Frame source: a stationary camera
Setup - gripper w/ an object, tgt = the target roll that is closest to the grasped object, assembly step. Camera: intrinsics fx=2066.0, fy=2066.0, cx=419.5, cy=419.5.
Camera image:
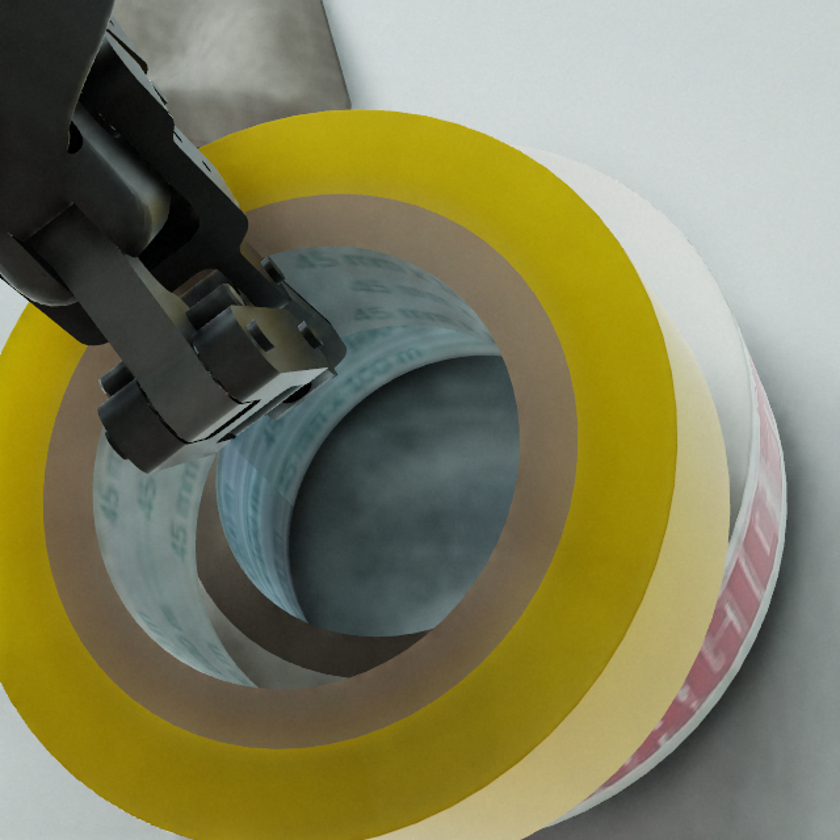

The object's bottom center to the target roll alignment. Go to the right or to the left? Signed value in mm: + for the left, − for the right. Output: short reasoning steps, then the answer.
Bottom at (384, 521), target roll at (398, 446)
Gap along the axis ≈ 15.6 mm
Pushed straight on, it lands at (411, 550)
Its miss has a component of 13.4 px to the right
Scale that way ≈ 4.89 px/mm
Offset = 13.4 / 4.89 = 2.7 mm
So: 2.7
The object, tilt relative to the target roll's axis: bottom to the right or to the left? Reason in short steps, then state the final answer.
Bottom at (384, 521)
30 mm back along its center line: (323, 478)
If it were straight, that would be at (328, 458)
The difference has a component of 4.5 px to the left
At about 5.45 px/mm, that's 4.5 / 5.45 = 0.8 mm
Its back end leans asin(0.8 / 30) = 2° that way, so its bottom points to the right
So: right
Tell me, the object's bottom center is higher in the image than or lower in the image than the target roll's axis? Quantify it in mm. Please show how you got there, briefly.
Bottom at (384, 521), target roll at (398, 446)
Gap along the axis ≈ 15.6 mm
Pushed straight on, it lands at (411, 550)
Its miss has a component of 105.6 px toward the bottom of the picture
Scale that way ≈ 4.71 px/mm
Offset = 105.6 / 4.71 = 22.4 mm
So: lower, 22.4 mm
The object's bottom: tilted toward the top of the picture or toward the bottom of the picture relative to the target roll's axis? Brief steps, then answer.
Bottom at (384, 521)
30 mm back along its center line: (323, 478)
If it were straight, that would be at (328, 458)
The difference has a component of 18.8 px toward the bottom of the picture
At about 5.27 px/mm, that's 18.8 / 5.27 = 3.6 mm
Its back end leans asin(3.6 / 30) = 7° that way, so its bottom points toward the top of the picture
So: up
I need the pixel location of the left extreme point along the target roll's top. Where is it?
(76, 491)
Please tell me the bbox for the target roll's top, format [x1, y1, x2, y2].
[77, 138, 753, 797]
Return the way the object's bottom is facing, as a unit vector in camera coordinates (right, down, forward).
[0.34, 0.29, 0.90]
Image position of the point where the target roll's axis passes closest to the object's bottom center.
(372, 414)
